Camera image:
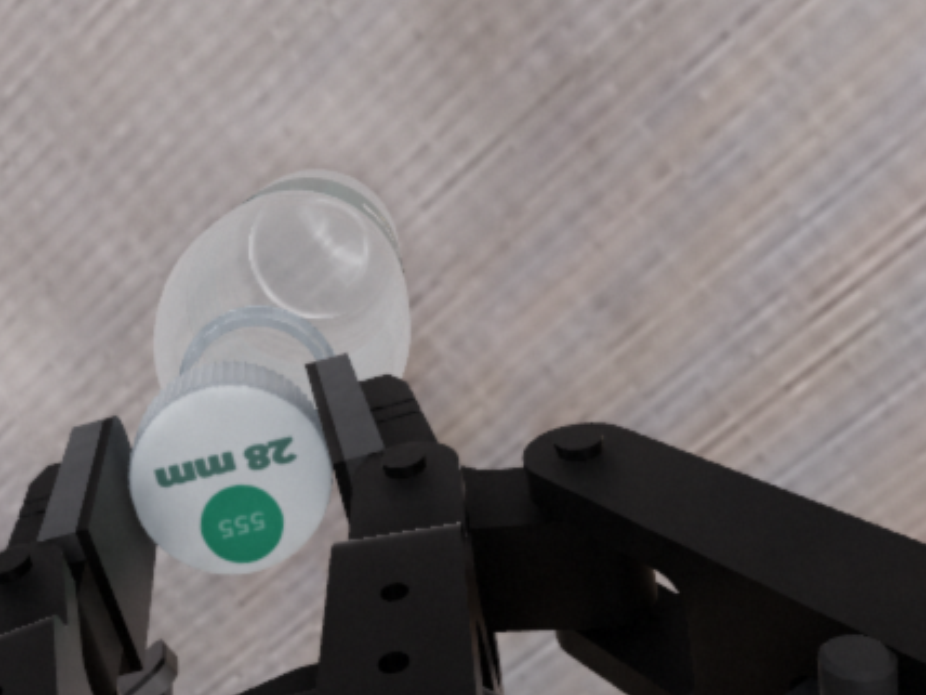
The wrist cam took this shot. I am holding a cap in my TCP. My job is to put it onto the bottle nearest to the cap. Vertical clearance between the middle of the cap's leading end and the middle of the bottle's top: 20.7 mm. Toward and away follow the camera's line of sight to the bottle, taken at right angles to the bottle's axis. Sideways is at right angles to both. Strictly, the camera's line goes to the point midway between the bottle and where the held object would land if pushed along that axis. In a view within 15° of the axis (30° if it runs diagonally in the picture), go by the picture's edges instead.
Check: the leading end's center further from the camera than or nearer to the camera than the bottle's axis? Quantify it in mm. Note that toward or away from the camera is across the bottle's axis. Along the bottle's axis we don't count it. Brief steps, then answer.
Leading end at x=231, y=454, bottle at x=250, y=411
Gap along the axis ≈ 20.7 mm
Pushed straight on, it lands at x=248, y=421
Its miss has a component of 9.7 px further from the camera
Scale that way ≈ 5.36 px/mm
Offset = 9.7 / 5.36 = 1.8 mm
Answer: 1.8 mm further
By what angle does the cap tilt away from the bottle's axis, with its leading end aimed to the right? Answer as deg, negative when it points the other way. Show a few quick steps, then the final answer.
Leading end at x=231, y=454
10 mm back along its center line: x=230, y=474
If it were straight, that would be at x=222, y=474
The difference has a component of 7.1 px to the right
At about 6.65 px/mm, that's 7.1 / 6.65 = 1.1 mm
Its rear end leans asin(1.1 / 10) = 6° that way, so its leading end points to the left
Answer: -6
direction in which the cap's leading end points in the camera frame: [-0.01, -0.24, 0.97]
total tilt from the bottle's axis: 7°
